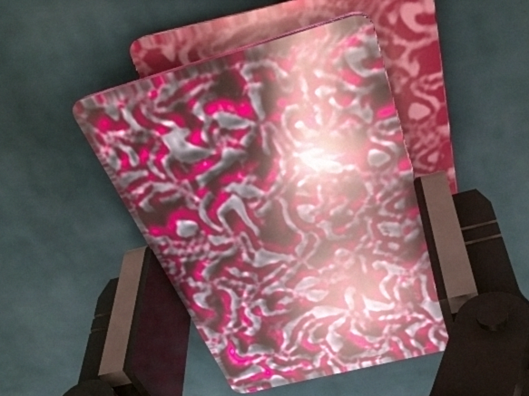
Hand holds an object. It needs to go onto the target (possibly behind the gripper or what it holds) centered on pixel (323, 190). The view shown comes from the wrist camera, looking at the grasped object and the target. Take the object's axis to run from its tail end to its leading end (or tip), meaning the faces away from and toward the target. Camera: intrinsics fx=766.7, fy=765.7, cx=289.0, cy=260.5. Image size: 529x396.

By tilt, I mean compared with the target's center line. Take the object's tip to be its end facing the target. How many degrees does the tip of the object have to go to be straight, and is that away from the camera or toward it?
3°, toward the camera

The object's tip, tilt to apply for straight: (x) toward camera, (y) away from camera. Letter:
x

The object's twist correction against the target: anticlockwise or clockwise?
The twist correction is clockwise.

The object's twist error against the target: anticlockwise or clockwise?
The twist error is anticlockwise.

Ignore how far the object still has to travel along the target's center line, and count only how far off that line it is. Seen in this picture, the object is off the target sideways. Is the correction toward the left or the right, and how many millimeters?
Toward the right, 8 mm

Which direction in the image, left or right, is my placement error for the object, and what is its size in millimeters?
Left, 8 mm

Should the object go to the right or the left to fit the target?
It should go to the right.

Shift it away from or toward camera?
Toward

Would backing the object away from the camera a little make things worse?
Yes
